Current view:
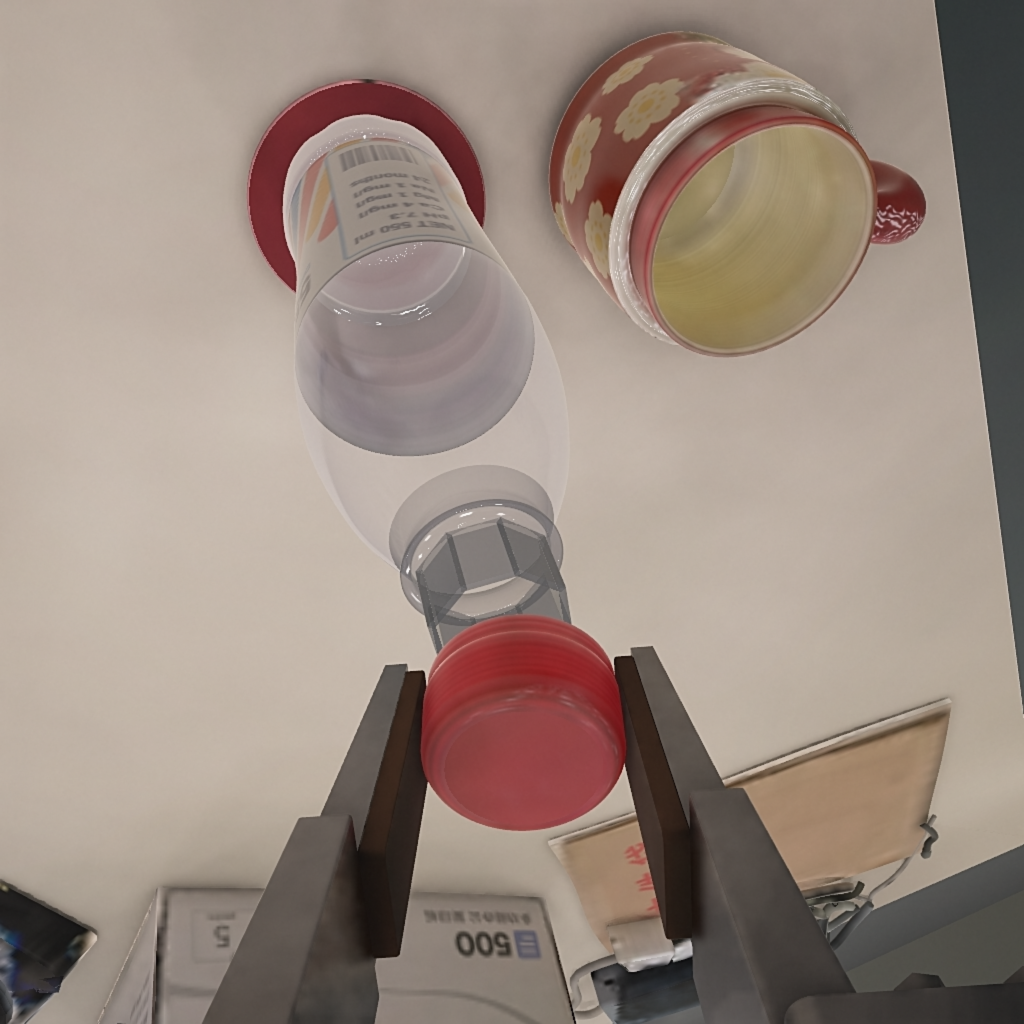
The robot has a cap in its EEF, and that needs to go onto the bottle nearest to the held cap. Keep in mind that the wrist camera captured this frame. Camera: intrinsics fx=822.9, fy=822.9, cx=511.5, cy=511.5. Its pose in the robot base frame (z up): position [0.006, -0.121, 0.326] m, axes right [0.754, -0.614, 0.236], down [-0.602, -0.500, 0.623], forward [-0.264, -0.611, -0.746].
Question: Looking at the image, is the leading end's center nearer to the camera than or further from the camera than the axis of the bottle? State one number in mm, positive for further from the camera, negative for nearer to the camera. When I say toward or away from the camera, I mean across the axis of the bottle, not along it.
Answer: 2.8

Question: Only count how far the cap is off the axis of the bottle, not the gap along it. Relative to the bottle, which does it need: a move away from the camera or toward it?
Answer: toward

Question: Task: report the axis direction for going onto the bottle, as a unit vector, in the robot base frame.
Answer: [0.00, 0.00, -1.00]

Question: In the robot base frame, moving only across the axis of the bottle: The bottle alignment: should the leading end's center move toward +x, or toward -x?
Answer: +x

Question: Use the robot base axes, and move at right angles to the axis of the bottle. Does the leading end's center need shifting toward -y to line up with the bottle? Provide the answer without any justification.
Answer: No

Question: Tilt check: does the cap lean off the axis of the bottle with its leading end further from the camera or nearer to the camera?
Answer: Further

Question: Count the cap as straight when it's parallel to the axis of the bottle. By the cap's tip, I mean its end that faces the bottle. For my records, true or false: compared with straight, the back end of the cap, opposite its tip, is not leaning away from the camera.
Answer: True

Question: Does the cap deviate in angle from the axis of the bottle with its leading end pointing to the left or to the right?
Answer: Right

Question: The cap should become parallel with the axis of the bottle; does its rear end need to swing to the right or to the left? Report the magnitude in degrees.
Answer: Right, 10.3°

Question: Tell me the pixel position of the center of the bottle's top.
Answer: (502,625)

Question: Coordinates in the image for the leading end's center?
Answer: (521,687)

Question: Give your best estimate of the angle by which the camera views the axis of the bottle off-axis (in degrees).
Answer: 49.0°

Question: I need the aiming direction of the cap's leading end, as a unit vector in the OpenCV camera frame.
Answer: [-0.01, -0.49, 0.87]

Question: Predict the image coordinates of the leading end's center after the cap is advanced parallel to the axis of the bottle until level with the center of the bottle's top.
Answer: (505,635)

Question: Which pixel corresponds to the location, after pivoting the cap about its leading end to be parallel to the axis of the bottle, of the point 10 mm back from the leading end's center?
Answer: (536,736)
